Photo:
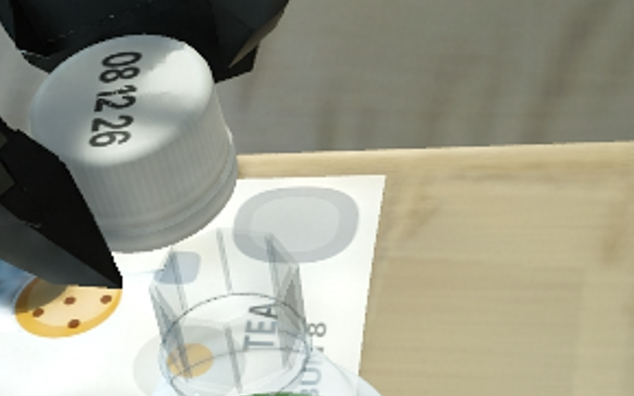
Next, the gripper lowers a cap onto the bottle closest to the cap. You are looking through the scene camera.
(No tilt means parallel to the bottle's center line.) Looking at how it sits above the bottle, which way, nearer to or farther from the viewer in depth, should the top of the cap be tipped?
Away from the viewer
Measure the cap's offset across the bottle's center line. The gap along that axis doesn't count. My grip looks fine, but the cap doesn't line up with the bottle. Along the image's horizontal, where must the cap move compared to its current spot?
To the right of it.
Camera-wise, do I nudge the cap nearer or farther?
nearer
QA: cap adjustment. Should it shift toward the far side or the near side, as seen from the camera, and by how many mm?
Near side, 7 mm
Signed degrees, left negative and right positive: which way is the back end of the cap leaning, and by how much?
-3°
